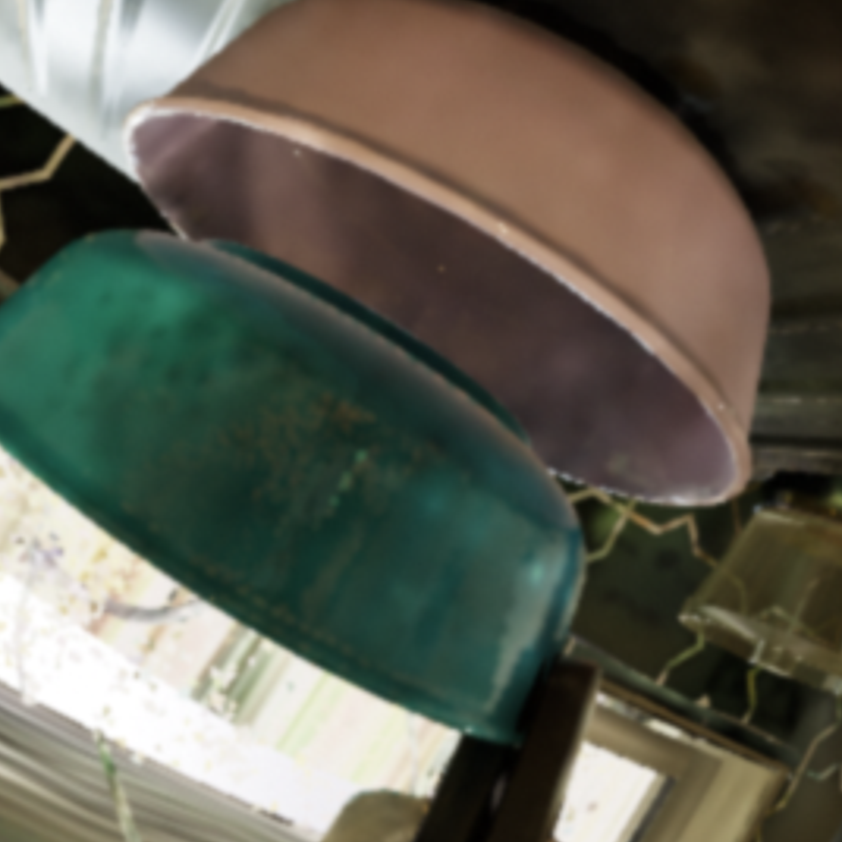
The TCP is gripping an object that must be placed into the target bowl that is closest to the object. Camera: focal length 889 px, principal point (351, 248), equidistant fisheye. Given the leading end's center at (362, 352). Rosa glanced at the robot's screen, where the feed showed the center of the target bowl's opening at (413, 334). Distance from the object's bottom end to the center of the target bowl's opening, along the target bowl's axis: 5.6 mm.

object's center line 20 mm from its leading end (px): (299, 450)
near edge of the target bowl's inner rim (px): (487, 229)
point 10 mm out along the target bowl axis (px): (383, 385)
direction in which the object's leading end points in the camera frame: [0.53, -0.81, 0.27]
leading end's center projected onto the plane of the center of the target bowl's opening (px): (378, 325)
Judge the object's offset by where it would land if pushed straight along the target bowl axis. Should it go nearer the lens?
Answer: Yes
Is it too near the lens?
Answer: No
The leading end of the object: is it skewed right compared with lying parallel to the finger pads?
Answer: yes
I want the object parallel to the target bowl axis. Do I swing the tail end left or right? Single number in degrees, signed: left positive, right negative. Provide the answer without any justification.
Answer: -1
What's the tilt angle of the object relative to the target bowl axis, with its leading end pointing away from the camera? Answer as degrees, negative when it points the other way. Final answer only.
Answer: -1
